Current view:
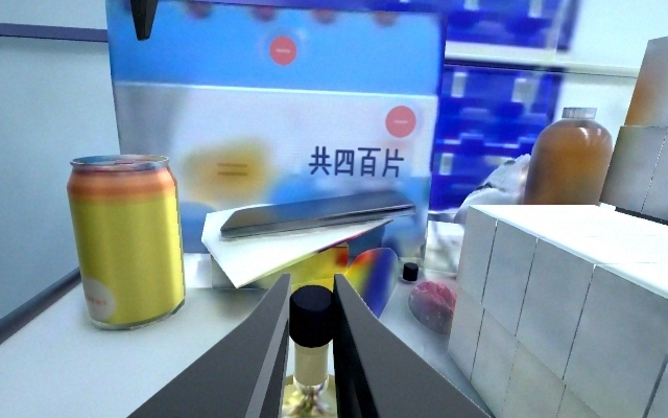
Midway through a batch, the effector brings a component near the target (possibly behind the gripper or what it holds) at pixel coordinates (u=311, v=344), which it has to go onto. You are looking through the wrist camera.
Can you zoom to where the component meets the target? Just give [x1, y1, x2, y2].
[260, 280, 370, 390]
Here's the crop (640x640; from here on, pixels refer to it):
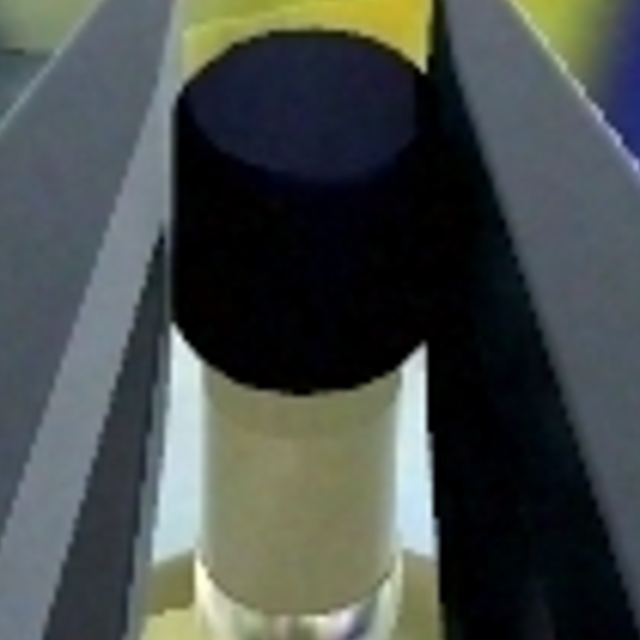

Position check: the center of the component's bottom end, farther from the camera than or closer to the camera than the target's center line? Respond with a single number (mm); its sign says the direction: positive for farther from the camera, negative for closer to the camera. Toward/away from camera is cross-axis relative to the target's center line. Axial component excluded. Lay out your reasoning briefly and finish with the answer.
Lower end at [305, 303], target at [303, 373]
Gap along the axis ≈ 5.1 mm
Pushed straight on, it lands at [303, 381]
Its miss has a component of 8.0 px closer to the camera
Scale that way ≈ 11.25 px/mm
Offset = 8.0 / 11.25 = 0.7 mm
Answer: -0.7

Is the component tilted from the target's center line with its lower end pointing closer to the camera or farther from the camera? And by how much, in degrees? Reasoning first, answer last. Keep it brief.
If it were straight, the component would be seen about 55° from end-on
It's seen about 49° from end-on
Its rear end leans 55 - 49 = 6° closer to the camera, so its lower end points farther from the camera
Answer: Farther, 6 degrees
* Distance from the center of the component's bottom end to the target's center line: 0.7 mm
